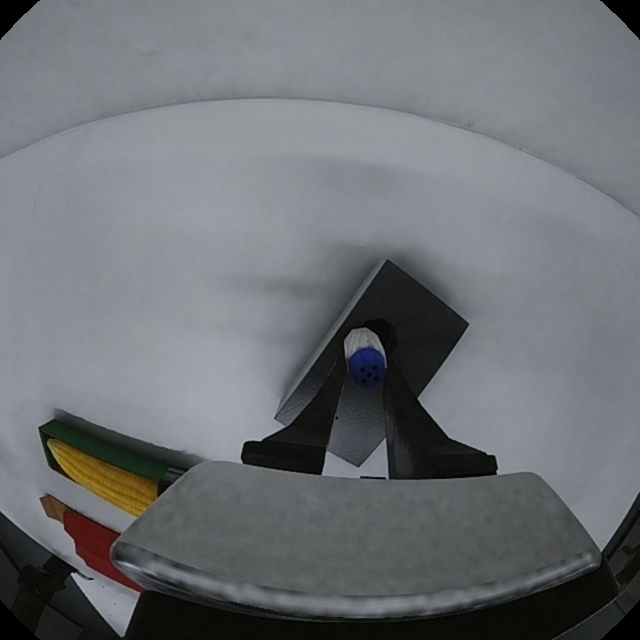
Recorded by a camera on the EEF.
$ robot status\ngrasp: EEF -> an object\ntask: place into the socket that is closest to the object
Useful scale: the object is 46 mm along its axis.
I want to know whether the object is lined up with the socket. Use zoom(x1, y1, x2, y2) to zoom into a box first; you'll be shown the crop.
zoom(300, 270, 450, 420)
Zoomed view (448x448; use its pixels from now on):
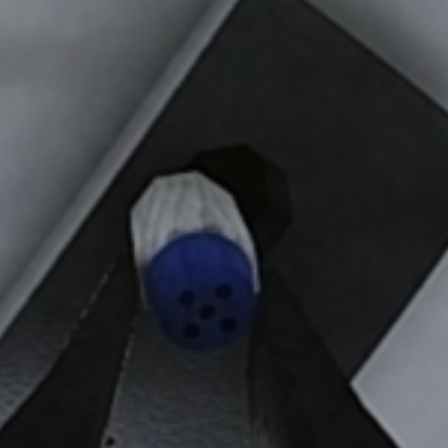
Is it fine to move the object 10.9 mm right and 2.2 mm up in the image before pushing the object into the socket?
No. Tilt the object's tail end 8° up in the image, pivoting on its leading end. Then make that move, and guide it straight in.
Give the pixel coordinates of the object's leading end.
(182, 220)
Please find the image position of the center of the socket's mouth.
(230, 208)
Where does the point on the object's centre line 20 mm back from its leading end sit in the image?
(192, 254)
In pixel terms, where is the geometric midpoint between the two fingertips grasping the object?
(194, 275)
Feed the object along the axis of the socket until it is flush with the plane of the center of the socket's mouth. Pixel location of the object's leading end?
(182, 218)
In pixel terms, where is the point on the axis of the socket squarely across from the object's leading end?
(231, 209)
